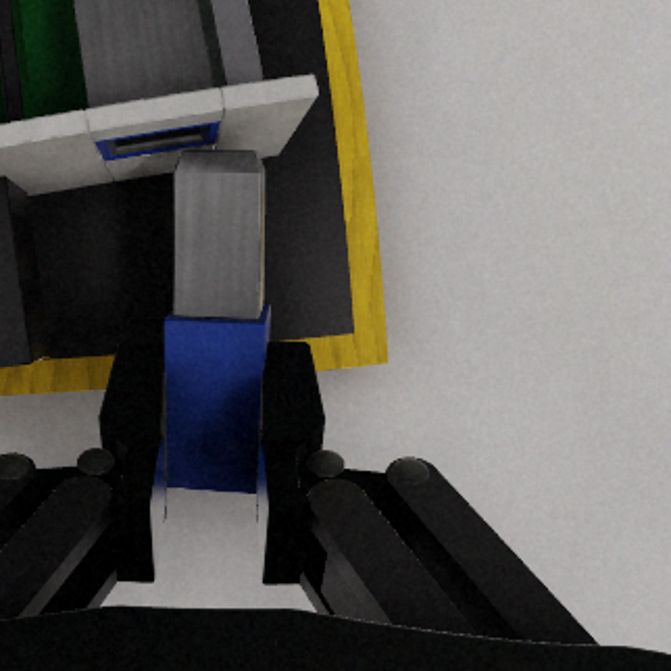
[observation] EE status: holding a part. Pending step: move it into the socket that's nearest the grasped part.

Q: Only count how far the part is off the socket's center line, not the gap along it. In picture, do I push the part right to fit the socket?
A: No
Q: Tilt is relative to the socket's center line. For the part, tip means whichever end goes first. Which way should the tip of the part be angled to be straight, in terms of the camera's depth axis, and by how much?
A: Away from the camera, 13°
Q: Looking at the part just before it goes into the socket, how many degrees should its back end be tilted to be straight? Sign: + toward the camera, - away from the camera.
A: +13°
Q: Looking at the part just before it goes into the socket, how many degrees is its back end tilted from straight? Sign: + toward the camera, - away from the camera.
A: -13°
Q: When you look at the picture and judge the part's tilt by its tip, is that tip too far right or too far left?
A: The tip is too far right.
